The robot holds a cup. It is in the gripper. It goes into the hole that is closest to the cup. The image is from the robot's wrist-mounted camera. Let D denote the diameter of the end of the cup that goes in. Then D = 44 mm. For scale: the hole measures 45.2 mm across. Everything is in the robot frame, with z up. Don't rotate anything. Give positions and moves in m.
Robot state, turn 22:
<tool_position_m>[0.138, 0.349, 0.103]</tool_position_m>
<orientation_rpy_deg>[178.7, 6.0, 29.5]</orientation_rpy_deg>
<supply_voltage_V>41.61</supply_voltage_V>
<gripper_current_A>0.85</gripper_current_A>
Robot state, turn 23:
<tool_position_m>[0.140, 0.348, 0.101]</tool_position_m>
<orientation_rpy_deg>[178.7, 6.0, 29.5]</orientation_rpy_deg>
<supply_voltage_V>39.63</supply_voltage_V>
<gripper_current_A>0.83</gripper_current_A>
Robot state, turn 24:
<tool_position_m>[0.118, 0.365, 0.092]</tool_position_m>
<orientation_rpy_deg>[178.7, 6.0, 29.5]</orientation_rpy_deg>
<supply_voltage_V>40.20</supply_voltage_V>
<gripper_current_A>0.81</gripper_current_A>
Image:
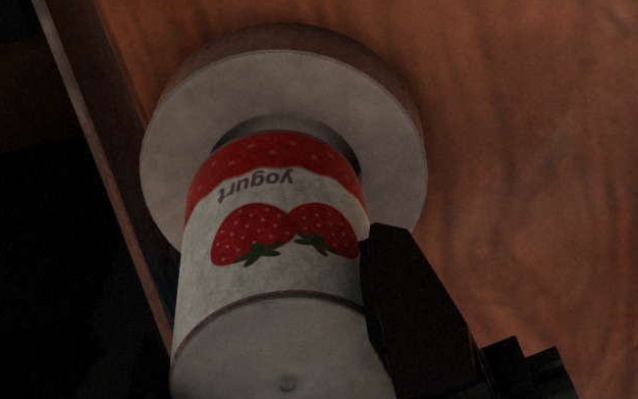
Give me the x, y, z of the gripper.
[0.118, 0.365, 0.092]

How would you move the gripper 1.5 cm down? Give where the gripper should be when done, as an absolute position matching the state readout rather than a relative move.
[0.118, 0.365, 0.077]

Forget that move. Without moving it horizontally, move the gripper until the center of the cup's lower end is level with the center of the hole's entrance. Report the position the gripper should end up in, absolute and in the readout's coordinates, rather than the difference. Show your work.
Now at [0.118, 0.365, 0.092]
Move by [0.000, 0.000, -0.029]
x: 0.118 + 0.000 = 0.118
y: 0.365 + 0.000 = 0.365
z: 0.092 - 0.029 = 0.063
Answer: [0.118, 0.365, 0.063]
